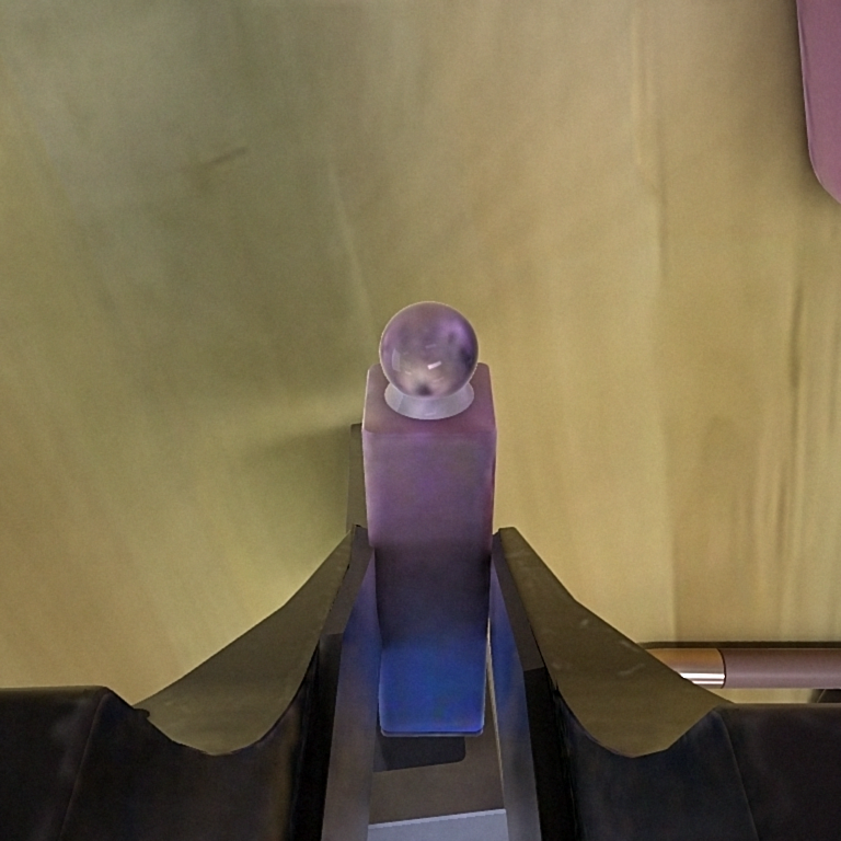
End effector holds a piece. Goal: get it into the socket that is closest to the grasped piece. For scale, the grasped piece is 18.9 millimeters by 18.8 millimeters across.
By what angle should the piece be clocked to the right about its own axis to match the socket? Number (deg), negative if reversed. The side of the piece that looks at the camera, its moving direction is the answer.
2
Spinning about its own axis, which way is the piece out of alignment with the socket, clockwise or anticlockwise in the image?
It's out clockwise.
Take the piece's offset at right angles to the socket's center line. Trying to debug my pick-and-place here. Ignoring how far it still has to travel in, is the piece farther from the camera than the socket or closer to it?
Closer
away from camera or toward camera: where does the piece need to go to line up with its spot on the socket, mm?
away from camera, 1.9 mm
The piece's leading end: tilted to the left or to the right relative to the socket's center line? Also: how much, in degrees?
7° left
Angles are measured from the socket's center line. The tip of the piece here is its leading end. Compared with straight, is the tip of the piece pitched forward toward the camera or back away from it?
The tip is pitched back away from the camera.
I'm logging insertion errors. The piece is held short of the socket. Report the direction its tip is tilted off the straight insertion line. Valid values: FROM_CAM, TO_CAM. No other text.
FROM_CAM
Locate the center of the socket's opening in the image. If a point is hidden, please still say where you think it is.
(413, 723)
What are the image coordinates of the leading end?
(431, 694)
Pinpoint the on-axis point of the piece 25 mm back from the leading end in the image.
(431, 602)
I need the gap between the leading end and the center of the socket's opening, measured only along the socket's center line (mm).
9.5
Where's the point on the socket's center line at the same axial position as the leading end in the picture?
(406, 693)
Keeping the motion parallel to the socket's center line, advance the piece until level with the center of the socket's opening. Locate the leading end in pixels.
(438, 725)
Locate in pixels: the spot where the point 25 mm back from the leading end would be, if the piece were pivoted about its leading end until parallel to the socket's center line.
(411, 602)
